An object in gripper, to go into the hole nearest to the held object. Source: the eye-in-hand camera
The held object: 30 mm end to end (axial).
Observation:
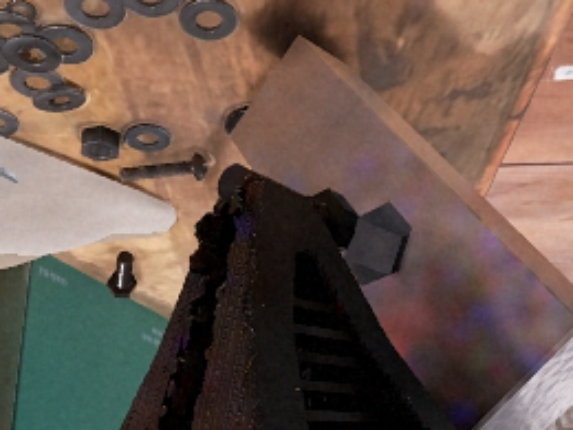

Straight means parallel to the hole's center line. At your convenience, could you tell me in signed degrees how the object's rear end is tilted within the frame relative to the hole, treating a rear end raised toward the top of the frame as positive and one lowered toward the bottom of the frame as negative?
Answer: +2°
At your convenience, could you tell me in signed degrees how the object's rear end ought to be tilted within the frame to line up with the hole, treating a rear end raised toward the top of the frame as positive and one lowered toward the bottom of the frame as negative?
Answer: -2°
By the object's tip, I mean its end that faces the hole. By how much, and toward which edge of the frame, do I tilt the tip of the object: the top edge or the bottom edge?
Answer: 2° toward the top edge
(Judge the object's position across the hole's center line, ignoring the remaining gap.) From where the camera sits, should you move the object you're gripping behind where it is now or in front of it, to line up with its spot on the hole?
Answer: Behind
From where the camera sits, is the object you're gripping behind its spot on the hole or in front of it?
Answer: In front
